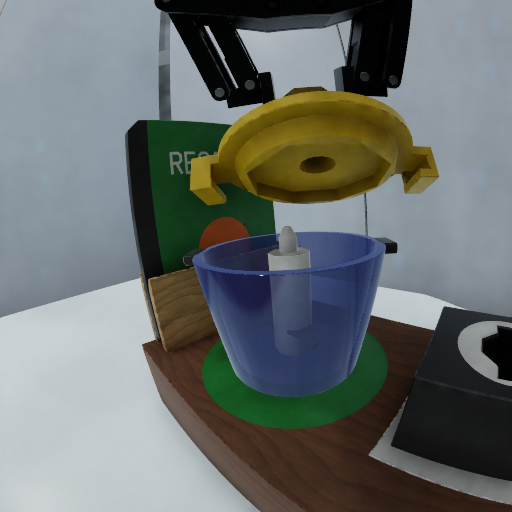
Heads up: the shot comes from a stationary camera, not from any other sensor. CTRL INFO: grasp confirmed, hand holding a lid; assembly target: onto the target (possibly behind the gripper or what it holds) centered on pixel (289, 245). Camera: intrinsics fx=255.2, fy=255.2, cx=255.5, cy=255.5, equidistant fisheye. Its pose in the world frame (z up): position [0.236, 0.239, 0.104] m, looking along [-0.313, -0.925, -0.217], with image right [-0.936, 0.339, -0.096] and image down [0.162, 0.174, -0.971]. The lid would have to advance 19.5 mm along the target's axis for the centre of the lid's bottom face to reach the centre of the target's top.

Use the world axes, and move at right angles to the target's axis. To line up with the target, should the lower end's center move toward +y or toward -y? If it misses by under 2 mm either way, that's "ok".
-y
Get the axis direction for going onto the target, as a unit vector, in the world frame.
[0.00, 0.00, -1.00]
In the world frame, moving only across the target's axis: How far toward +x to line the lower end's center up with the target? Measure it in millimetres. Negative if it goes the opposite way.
10.8
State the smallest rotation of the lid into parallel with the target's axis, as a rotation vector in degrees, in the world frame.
[-18, 10, 0]
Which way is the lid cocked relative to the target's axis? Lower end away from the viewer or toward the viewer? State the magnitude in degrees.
toward, 21°
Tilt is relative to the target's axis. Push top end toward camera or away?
toward
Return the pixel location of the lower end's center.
(320,187)
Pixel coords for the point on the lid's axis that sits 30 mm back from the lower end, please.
(309,118)
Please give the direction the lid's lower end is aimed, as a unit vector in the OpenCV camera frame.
[0.04, 0.99, -0.14]
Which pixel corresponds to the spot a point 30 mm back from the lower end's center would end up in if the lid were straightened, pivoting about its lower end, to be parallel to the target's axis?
(311,104)
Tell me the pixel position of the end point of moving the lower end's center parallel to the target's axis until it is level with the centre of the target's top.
(324,243)
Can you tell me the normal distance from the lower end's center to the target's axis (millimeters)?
12.5 mm
